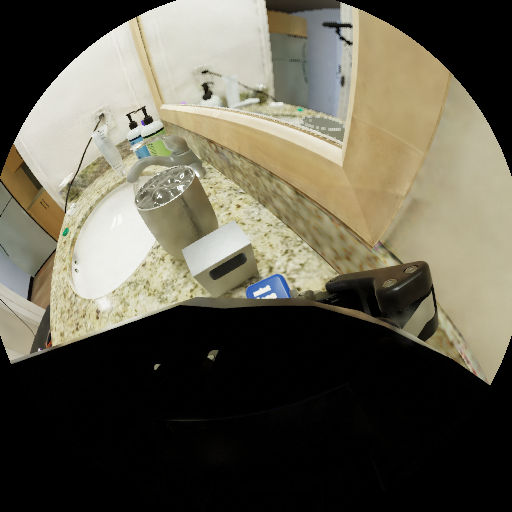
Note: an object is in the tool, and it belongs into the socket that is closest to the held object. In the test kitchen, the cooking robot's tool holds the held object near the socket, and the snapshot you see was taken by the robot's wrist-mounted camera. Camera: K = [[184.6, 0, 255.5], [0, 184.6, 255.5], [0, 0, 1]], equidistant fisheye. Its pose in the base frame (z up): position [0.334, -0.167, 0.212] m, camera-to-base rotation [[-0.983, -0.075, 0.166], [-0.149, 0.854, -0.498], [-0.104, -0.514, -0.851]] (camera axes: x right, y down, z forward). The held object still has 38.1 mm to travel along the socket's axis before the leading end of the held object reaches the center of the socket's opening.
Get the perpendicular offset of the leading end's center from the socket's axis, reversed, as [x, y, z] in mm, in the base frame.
[14.9, 12.4, -11.0]
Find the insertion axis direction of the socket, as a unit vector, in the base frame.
[0.64, -0.77, 0.00]
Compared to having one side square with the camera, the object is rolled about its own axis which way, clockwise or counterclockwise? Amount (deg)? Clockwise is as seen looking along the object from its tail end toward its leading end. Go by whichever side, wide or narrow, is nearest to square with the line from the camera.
Counterclockwise, 10°
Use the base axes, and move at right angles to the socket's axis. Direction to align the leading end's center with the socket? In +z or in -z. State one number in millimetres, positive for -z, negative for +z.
11.0
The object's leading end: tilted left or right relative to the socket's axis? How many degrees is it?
Right, 14°
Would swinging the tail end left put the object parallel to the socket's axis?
No
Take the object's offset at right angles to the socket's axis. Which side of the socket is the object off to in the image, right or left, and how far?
Right, 20.4 mm
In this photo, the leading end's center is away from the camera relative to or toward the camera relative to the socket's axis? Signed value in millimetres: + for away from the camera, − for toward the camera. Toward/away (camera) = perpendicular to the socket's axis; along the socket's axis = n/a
-8.9
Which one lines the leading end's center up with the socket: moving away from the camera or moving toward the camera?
Away
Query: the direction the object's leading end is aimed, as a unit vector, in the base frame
[0.44, -0.90, -0.03]
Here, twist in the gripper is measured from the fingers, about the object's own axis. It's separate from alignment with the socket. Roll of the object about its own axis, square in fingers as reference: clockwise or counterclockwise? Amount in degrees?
Counterclockwise, 2°
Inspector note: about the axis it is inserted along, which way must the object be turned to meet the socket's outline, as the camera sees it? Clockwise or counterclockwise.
clockwise
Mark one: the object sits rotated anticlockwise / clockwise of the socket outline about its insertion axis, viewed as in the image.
anticlockwise
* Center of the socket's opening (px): (228, 266)
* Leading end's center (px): (263, 281)
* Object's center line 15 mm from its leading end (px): (269, 296)
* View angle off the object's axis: 65°
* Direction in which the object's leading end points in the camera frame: [-0.29, -0.78, 0.55]
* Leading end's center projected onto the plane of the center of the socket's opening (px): (243, 251)
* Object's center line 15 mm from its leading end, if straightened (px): (273, 295)
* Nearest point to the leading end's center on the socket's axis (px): (246, 297)
